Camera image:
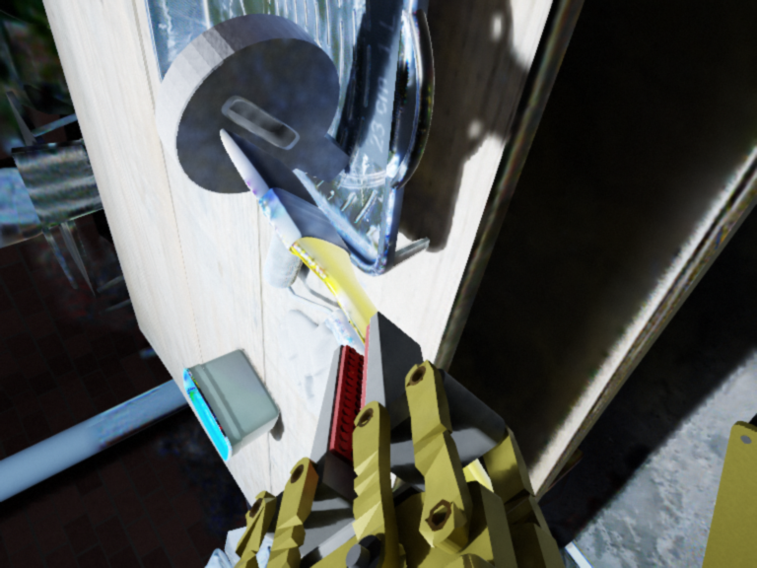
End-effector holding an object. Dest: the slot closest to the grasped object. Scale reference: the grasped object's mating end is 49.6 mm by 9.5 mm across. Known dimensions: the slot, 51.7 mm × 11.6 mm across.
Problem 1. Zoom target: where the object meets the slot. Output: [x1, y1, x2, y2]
[80, 50, 420, 390]
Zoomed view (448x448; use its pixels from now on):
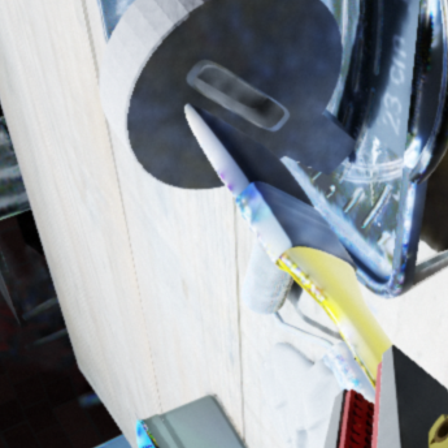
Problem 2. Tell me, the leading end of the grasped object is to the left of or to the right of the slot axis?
Left
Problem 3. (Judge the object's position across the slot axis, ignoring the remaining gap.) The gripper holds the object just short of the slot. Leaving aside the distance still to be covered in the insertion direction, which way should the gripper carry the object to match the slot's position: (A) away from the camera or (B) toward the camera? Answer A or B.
A
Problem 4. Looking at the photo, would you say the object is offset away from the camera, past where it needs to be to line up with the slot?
No
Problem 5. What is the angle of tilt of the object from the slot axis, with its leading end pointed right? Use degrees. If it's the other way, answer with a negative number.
4
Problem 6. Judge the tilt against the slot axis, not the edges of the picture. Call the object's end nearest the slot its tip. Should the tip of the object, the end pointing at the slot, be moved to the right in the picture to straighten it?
No
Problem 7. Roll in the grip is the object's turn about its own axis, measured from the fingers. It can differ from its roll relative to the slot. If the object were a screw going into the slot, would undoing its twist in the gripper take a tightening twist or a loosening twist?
It would take a loosening twist of 7 degrees.
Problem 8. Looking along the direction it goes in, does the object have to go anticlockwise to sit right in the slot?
Yes
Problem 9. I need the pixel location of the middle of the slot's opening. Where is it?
(242, 98)
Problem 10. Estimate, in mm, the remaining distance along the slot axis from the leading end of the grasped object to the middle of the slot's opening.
14.8 mm
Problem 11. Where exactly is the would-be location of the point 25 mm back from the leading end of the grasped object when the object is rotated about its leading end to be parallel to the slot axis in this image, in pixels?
(264, 175)
